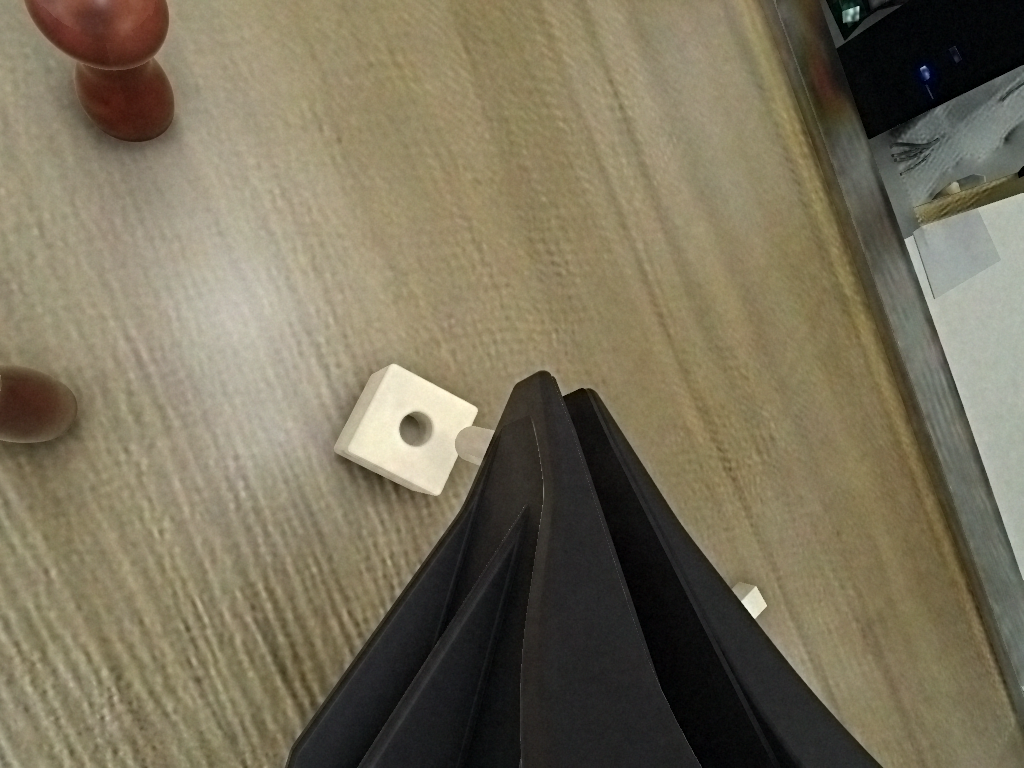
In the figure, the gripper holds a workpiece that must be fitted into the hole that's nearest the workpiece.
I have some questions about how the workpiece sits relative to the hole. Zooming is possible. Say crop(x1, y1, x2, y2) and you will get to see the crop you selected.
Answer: crop(380, 350, 530, 500)
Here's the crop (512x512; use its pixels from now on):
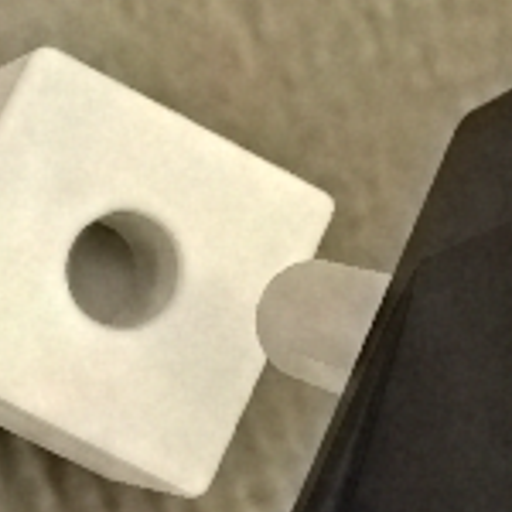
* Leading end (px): (311, 319)
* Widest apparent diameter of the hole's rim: 122 px
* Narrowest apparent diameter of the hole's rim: 118 px
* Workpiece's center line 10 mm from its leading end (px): (355, 332)
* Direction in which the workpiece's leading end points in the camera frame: [-0.36, -0.01, 0.93]
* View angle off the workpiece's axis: 19°
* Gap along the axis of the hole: 27.5 mm
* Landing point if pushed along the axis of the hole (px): (201, 321)
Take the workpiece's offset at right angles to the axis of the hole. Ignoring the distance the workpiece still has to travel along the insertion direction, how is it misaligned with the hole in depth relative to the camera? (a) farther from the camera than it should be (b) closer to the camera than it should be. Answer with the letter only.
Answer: a
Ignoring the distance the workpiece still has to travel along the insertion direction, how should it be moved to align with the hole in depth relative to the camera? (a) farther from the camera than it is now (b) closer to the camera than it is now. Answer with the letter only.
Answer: b
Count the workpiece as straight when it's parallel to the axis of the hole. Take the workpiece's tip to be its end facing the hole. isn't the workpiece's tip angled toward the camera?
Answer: no
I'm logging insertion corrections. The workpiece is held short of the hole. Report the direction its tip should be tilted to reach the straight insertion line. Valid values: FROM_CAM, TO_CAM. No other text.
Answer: TO_CAM
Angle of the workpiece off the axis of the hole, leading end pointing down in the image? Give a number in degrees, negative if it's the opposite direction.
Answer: -6
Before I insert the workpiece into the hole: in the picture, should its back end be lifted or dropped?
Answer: Lifted
